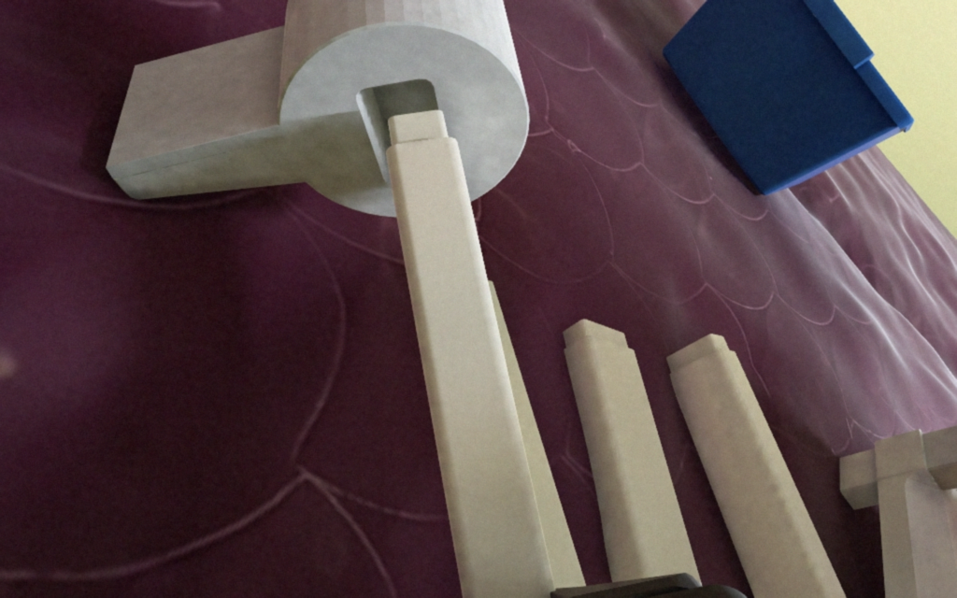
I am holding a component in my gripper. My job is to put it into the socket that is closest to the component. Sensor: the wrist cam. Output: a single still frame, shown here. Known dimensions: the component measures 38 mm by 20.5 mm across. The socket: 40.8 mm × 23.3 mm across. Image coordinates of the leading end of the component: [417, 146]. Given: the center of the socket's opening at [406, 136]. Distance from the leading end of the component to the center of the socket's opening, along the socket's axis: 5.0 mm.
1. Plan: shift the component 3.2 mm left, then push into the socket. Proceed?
Not yet. Tilt the component's rear end 5° left and 13° closer to the camera, pivoting on its leading end. Twist it 7° counterclockwise, as seen from its rear end. Then make that move, and slide it straight in.
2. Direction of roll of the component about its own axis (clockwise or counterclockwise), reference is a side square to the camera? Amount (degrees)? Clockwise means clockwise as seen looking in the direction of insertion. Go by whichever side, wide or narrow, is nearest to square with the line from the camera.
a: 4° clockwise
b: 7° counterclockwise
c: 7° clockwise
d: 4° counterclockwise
a
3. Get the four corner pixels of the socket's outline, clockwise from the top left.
[352, 90], [431, 76], [452, 175], [386, 186]
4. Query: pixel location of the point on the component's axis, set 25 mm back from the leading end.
[431, 216]
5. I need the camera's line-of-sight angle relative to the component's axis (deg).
56
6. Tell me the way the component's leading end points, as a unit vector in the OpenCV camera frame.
[-0.20, -0.92, 0.33]
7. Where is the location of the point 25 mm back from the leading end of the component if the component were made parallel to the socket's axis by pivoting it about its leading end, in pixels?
[423, 206]
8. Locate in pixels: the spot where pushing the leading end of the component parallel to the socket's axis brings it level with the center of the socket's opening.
[416, 135]
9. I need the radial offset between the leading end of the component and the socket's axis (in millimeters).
3.2
